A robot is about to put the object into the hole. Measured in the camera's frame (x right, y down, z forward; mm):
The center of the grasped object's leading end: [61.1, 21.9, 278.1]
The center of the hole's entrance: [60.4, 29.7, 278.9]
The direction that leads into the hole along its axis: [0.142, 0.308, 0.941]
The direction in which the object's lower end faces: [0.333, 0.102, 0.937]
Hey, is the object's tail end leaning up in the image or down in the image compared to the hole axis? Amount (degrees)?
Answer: Down, 11.3°
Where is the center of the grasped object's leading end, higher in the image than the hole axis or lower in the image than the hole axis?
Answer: Higher
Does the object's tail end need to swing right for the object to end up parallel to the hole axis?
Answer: Yes
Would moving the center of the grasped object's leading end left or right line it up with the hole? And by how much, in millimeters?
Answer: Left, 1.1 mm
